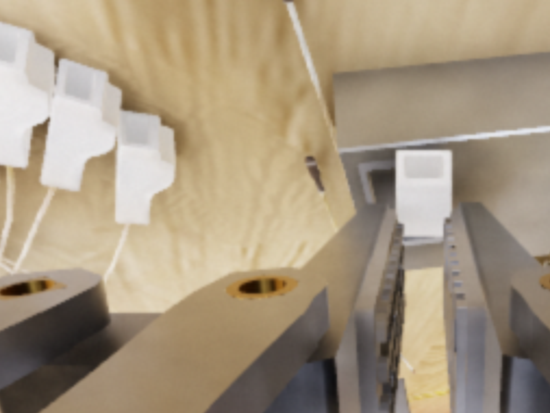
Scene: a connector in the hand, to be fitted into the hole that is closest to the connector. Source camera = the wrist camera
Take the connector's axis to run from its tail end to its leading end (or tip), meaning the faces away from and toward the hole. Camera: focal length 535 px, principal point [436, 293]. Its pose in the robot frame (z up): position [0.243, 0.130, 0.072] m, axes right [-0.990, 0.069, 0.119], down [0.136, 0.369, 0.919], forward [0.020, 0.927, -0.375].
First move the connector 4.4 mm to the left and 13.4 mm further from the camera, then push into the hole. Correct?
Not yet. Swing the connector's tail end 6° to the right and 8° nearer to the camera, pivoting on its leading end. Then make that move, and guide it straight in.
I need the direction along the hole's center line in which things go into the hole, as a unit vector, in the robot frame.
[0.00, 0.00, -1.00]
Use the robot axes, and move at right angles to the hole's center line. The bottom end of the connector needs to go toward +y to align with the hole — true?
Yes
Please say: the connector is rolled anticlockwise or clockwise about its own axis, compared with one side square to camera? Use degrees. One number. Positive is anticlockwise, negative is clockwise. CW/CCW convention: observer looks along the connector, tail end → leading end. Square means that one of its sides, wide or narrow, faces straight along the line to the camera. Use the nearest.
0
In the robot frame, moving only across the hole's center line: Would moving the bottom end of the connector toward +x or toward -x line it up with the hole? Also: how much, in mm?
4.9 mm +x
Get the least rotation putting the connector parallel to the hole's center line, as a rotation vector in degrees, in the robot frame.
[8, -7, 0]
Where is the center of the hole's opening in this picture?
[406, 208]
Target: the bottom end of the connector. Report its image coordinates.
[423, 182]
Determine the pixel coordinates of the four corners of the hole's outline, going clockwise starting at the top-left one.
[365, 171], [436, 163], [437, 237], [382, 243]
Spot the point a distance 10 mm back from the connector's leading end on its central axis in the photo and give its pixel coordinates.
[423, 229]
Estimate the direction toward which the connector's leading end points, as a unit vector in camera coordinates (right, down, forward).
[-0.01, -0.97, 0.24]
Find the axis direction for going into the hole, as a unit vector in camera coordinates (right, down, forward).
[-0.12, -0.92, 0.38]
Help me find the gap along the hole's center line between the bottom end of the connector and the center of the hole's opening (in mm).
2.6
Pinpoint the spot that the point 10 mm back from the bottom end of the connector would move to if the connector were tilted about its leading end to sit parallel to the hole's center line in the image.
[429, 225]
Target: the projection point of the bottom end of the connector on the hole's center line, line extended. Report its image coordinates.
[407, 218]
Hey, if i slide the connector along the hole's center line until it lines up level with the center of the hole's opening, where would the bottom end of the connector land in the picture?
[422, 171]
